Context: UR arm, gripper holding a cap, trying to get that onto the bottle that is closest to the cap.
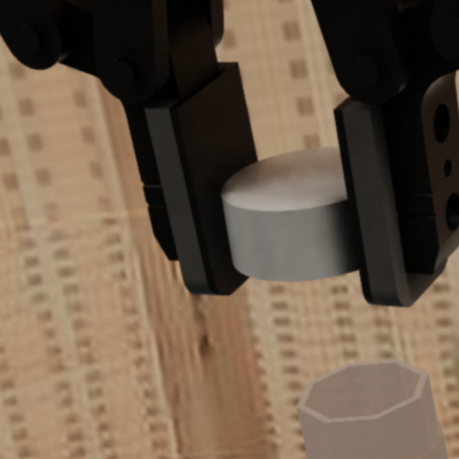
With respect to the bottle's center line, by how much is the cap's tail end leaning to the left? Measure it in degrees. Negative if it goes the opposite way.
-3
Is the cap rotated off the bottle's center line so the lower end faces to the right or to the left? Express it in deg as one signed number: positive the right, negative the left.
-3
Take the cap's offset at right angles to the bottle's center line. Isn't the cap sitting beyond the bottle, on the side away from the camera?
No
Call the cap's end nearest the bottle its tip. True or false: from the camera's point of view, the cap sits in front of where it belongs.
True
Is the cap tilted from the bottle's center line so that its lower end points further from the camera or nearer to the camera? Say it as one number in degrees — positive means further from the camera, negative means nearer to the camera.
-2
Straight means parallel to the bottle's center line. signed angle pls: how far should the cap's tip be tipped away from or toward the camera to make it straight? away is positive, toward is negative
+2°
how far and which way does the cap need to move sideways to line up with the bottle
2.8 mm right
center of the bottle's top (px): (362, 390)
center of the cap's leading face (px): (317, 248)
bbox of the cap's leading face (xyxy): [233, 216, 402, 281]
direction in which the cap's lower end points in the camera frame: [0.16, 0.90, 0.41]
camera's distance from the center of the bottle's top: 38.0 cm
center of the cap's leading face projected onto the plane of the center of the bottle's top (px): (348, 395)
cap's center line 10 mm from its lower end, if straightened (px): (306, 196)
